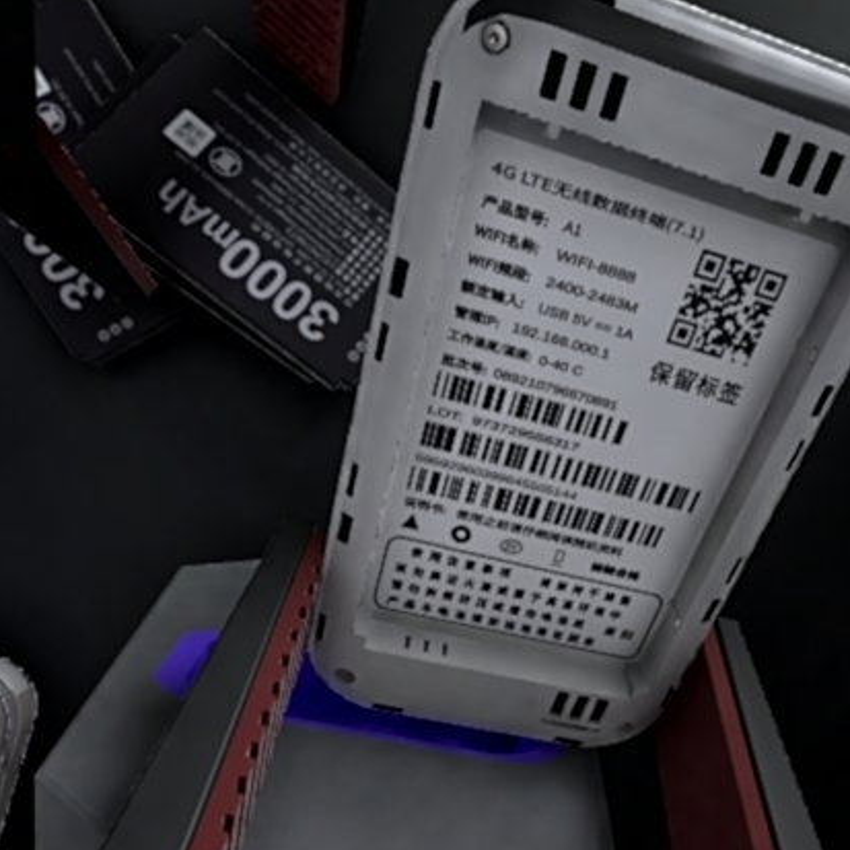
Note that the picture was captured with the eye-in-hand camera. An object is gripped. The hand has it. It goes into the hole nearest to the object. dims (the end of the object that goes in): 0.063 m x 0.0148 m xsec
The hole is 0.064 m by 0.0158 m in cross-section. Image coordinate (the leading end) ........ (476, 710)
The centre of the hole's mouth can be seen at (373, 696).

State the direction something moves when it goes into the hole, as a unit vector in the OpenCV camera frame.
[-0.30, 0.86, 0.42]
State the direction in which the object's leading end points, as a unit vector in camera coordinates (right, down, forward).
[-0.29, 0.86, 0.43]
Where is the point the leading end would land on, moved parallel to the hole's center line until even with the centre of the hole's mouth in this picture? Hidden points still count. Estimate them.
(470, 725)
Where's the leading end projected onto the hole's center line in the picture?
(378, 681)
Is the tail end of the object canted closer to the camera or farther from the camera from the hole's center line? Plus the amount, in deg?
0°
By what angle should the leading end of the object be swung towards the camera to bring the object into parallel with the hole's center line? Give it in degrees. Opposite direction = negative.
0
